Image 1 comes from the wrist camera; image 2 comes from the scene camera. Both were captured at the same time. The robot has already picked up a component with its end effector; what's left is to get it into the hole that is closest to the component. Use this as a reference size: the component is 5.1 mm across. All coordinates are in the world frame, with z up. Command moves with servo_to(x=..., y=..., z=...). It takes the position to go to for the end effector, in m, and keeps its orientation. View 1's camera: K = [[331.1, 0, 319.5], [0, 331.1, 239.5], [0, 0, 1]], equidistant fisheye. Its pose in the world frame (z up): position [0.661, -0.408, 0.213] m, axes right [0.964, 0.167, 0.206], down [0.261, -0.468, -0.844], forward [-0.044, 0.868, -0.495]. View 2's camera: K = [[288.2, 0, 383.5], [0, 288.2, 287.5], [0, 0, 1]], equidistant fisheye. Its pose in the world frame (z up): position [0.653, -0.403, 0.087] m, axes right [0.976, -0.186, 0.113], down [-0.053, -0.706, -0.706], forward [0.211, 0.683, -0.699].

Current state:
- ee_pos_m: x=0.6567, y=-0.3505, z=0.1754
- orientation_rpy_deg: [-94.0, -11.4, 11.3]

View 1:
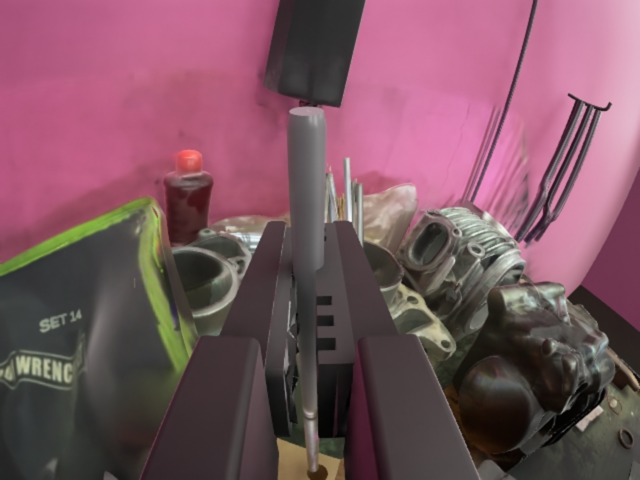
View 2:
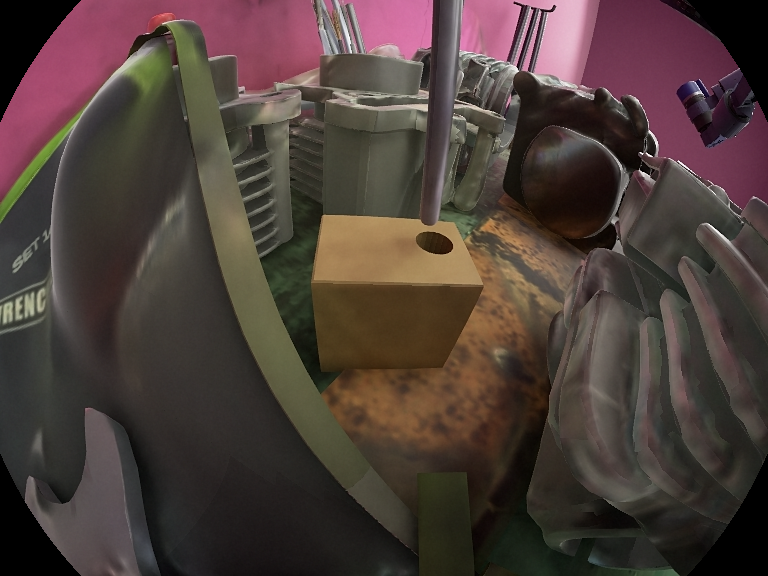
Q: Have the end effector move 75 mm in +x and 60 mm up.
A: servo_to(x=0.7317, y=-0.3505, z=0.2354)
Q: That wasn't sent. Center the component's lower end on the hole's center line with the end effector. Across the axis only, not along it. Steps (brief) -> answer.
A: Now at x=0.6567, y=-0.3505, z=0.1754
Move by x=0.0037, y=0.0008, z=0.0000
x: 0.6567 + 0.0037 = 0.6604
y: -0.3505 + 0.0008 = -0.3497
z: 0.1754 + 0.0000 = 0.1754
So: servo_to(x=0.6604, y=-0.3497, z=0.1754)
